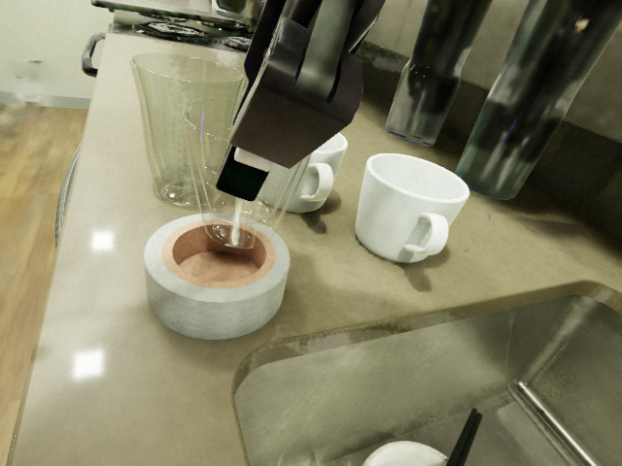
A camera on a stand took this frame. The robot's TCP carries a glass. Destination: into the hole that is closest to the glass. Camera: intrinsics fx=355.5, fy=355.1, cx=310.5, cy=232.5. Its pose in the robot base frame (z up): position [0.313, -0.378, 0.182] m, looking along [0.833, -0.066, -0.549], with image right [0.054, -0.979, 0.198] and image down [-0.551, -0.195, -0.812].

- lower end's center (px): [240, 229]
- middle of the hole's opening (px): [220, 250]
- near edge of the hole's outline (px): [217, 281]
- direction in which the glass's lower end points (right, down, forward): [-0.19, 0.81, 0.55]
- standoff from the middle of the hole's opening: 7.8 mm
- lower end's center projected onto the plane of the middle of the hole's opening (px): [239, 238]
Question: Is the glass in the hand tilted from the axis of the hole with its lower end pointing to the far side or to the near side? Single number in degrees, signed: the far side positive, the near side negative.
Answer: 0
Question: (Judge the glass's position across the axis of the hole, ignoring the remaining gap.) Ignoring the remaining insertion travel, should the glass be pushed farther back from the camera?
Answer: No.
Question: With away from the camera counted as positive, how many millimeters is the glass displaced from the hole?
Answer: 14.9 mm
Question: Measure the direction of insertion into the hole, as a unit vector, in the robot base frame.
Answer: [0.00, 0.00, -1.00]
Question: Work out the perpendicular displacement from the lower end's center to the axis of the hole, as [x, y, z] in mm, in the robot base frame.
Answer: [-16.7, 8.3, 0.0]
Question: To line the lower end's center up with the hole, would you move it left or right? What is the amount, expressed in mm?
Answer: left, 11.2 mm
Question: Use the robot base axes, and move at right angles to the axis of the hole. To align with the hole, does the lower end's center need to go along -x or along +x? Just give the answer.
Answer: -x
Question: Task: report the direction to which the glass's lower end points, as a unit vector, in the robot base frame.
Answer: [0.00, 0.00, -1.00]
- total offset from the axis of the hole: 18.6 mm
